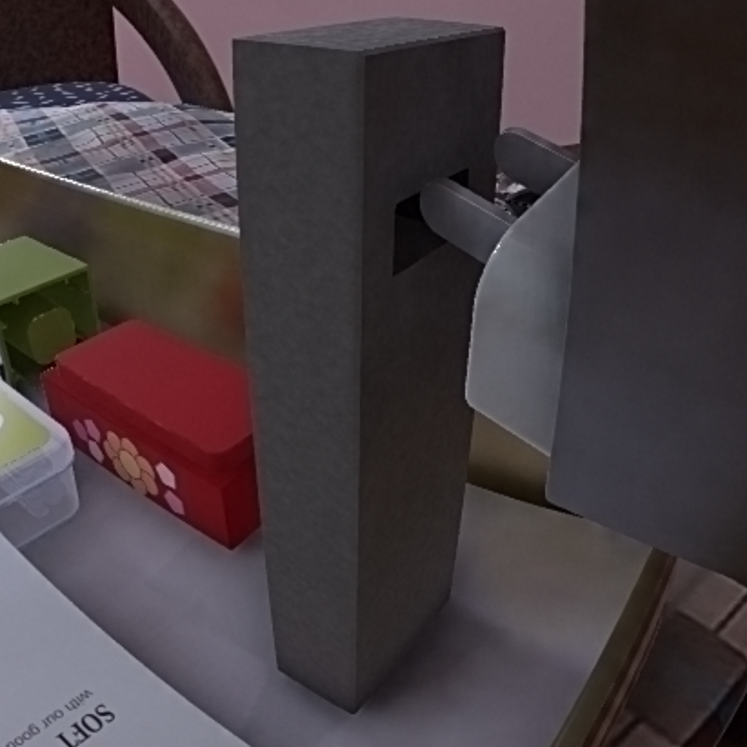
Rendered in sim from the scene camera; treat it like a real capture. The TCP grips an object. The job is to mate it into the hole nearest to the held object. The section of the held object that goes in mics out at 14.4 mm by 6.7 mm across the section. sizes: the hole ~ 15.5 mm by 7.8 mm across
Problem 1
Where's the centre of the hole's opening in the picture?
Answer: (433, 218)

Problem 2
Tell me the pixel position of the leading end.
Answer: (460, 168)

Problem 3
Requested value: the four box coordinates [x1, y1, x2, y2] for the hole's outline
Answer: [392, 166, 469, 277]

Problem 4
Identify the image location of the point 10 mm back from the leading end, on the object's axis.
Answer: (541, 207)

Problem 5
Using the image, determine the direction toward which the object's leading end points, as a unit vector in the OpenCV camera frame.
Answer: [-0.73, -0.41, 0.55]

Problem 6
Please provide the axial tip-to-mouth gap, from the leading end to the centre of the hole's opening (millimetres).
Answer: 2.0

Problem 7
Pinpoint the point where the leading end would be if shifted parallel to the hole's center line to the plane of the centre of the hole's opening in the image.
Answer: (443, 165)

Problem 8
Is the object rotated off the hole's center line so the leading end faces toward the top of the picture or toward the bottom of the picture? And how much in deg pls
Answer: 12 deg up

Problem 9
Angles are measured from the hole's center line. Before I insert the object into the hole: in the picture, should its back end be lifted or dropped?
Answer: Lifted

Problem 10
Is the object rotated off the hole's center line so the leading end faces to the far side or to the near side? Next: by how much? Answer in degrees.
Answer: 1 deg to the far side

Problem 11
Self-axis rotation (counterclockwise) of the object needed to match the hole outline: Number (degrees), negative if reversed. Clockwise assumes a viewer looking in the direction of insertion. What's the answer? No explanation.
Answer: -16

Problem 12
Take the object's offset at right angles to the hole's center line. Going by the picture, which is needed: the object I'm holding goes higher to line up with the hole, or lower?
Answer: lower

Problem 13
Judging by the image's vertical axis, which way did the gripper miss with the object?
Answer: Up
